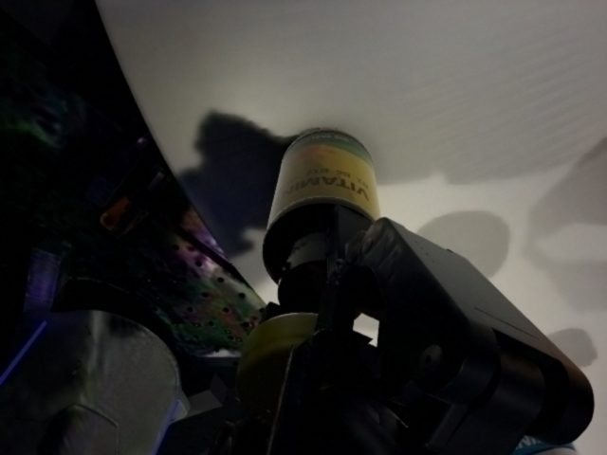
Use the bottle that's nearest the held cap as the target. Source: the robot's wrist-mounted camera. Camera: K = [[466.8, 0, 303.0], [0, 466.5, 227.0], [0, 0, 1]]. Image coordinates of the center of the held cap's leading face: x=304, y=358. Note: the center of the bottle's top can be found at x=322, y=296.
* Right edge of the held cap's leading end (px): x=366, y=361
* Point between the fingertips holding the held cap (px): x=319, y=268
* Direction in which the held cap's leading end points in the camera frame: [0.04, -0.54, 0.84]
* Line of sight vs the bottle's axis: 41 deg
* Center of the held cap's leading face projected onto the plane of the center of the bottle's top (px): x=308, y=305
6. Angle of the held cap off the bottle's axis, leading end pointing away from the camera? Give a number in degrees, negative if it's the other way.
0
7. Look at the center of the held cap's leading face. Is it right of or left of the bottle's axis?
Left
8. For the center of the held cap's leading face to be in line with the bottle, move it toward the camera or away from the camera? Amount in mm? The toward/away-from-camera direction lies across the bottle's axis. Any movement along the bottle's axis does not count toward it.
4.8 mm toward
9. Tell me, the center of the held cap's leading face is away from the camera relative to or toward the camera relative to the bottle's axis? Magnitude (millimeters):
4.8 mm away
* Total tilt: 1 deg
